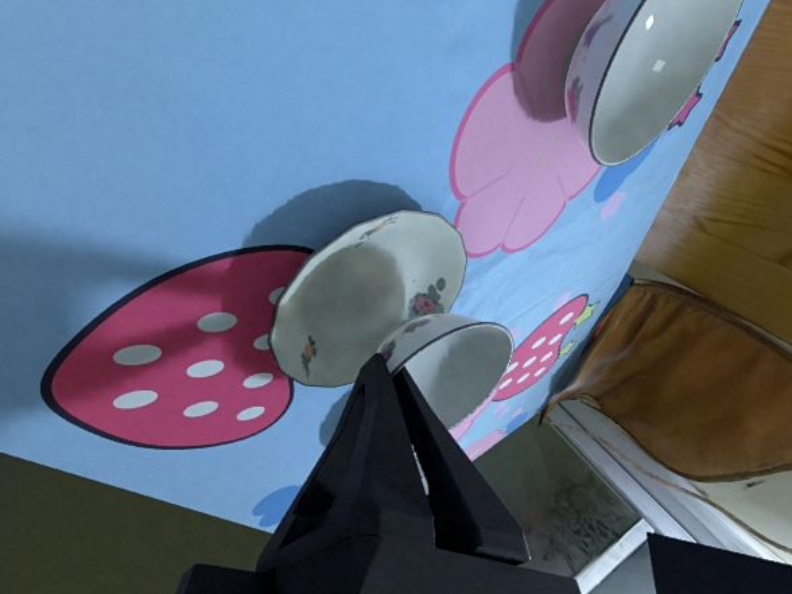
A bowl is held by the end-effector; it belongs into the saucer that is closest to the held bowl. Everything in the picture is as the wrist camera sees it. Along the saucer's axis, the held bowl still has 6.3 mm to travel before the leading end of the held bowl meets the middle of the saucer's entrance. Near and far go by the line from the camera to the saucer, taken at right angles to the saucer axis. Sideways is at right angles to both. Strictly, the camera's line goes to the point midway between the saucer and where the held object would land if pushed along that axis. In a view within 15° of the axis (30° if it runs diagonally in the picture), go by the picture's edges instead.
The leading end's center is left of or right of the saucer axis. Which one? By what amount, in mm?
0 mm

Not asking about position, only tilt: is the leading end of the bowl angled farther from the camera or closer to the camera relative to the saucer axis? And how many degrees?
5.1 deg farther

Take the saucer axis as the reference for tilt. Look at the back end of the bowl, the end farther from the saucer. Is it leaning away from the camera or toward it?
Toward it

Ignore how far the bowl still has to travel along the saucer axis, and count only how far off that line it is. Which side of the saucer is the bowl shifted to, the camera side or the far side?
The far side, 32 mm.

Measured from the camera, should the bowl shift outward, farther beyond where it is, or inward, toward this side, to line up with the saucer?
Inward

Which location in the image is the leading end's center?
(406, 343)

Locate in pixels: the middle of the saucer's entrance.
(380, 311)

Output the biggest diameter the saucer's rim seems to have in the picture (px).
219

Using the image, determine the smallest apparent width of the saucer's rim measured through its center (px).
131

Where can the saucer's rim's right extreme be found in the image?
(463, 246)

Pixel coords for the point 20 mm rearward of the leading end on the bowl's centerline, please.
(424, 368)

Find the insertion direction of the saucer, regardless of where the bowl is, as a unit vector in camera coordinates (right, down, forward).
[-0.49, -0.57, 0.66]

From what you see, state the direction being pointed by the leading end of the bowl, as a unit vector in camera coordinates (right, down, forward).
[-0.44, -0.53, 0.73]

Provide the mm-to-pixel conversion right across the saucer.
1.9

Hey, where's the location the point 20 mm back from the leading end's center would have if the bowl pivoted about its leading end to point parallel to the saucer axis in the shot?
(426, 369)

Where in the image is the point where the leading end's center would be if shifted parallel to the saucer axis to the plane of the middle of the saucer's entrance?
(400, 336)

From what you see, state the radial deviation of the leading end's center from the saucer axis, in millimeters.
32
